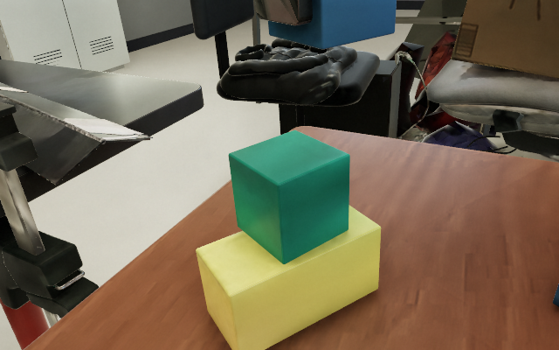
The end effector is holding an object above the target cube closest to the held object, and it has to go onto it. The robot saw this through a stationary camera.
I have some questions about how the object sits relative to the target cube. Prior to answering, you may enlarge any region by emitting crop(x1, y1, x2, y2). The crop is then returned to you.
crop(140, 0, 470, 330)
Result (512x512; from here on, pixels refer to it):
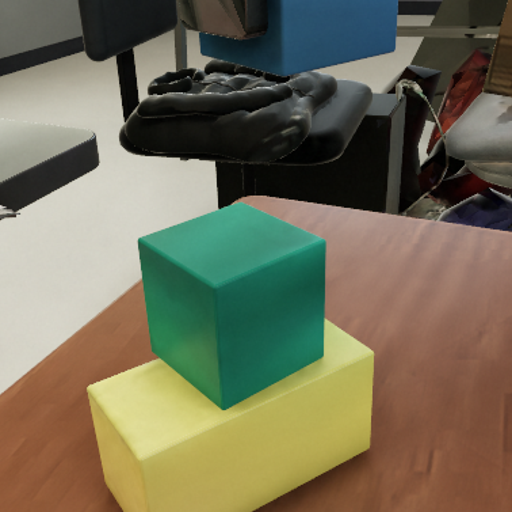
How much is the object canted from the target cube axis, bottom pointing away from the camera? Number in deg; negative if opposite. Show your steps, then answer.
If it were straight, the object would be seen about 79° from end-on
It's seen about 78° from end-on
Its top leans 79 - 78 = 1° toward the camera, so its bottom points away from the camera
Answer: 1
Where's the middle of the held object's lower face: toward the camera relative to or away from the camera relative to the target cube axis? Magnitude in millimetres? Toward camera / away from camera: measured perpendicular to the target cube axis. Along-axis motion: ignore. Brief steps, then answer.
Bottom at (294, 54), target cube at (229, 238)
Gap along the axis ≈ 33.1 mm
Pushed straight on, it lands at (295, 200)
Its miss has a component of 35.5 px away from the camera
Scale that way ≈ 1.87 px/mm
Offset = 35.5 / 1.87 = 19.0 mm
Answer: Away, 19.0 mm
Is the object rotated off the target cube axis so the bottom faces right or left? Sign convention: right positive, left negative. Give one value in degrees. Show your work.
Bottom at (294, 54)
10 mm back along its center line: (294, 3)
If it were straight, that would be at (294, 3)
The difference has a component of 0.4 px left
At about 4.96 px/mm, that's 0.4 / 4.96 = 0.1 mm
Its top leans asin(0.1 / 10) = 1° that way, so its bottom points right
Answer: 1
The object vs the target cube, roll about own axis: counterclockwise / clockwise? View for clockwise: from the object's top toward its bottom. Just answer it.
Clockwise
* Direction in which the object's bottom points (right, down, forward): [0.07, 0.87, 0.49]
